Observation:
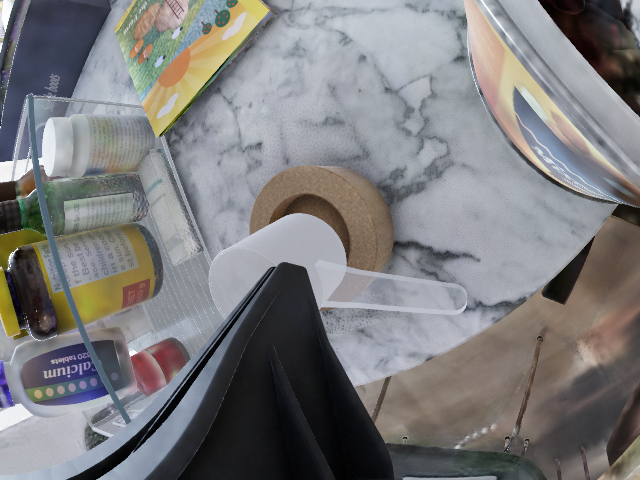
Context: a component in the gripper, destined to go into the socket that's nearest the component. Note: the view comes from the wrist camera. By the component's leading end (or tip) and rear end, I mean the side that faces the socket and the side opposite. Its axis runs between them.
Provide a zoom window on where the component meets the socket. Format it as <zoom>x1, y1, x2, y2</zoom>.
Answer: <zoom>210, 150, 410, 350</zoom>
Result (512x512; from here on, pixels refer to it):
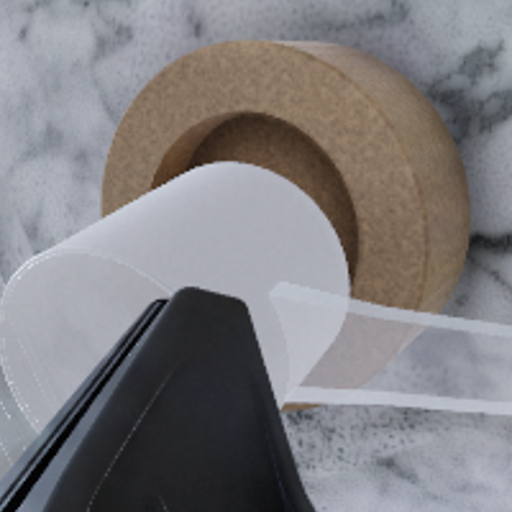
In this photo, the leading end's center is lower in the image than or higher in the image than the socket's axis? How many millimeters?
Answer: Lower, 6 mm
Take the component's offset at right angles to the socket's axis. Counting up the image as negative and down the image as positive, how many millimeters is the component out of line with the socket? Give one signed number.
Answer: +6 mm
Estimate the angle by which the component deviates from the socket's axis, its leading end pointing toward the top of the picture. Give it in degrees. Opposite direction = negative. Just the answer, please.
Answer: 9
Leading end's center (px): x=249, y=266
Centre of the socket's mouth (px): x=244, y=233
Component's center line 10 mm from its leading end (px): x=224, y=286
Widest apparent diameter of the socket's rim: 242 px
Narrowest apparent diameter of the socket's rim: 206 px
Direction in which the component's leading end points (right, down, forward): [0.43, -0.35, 0.83]
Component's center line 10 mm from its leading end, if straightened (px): x=222, y=278
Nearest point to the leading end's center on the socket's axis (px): x=231, y=238
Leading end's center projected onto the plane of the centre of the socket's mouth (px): x=262, y=260
